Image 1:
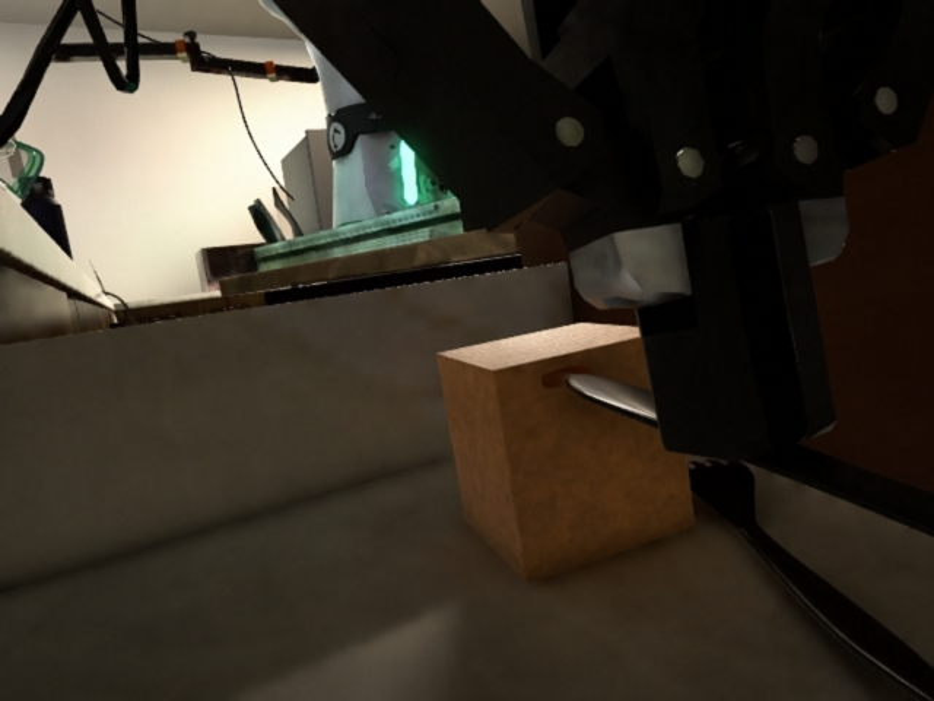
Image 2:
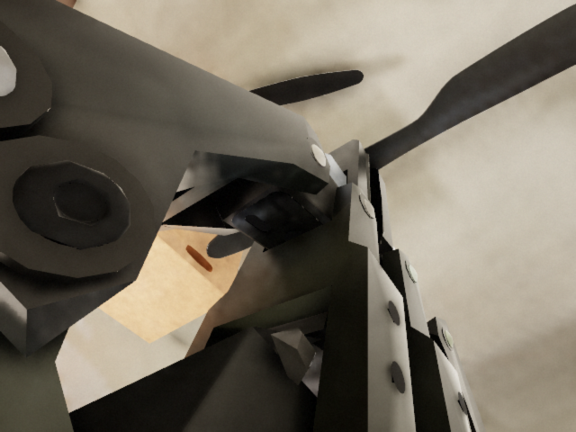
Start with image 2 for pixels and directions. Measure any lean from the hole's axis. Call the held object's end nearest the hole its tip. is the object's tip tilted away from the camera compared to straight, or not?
no
